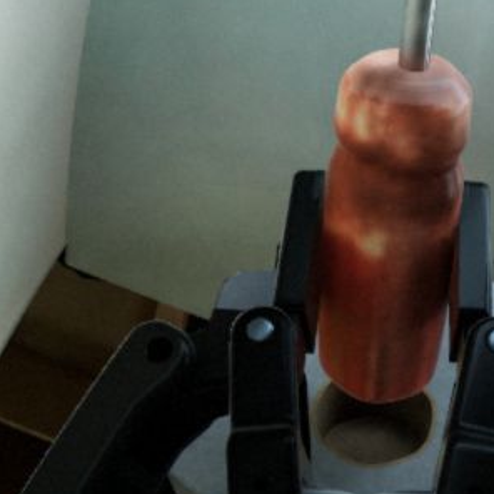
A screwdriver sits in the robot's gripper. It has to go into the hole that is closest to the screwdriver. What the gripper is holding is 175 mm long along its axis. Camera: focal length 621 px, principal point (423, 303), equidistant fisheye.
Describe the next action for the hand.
It's lined up and straight, so guide it straight in.
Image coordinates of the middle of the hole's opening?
(374, 413)
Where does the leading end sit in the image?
(378, 362)
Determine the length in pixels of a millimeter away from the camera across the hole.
2.6
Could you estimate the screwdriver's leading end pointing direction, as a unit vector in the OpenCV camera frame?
[-0.11, 0.70, 0.70]
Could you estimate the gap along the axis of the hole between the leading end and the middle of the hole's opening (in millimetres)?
24.2 mm
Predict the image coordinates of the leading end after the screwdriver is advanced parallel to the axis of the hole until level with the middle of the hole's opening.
(374, 413)
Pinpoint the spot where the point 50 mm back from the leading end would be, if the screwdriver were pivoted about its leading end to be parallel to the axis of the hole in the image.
(390, 216)
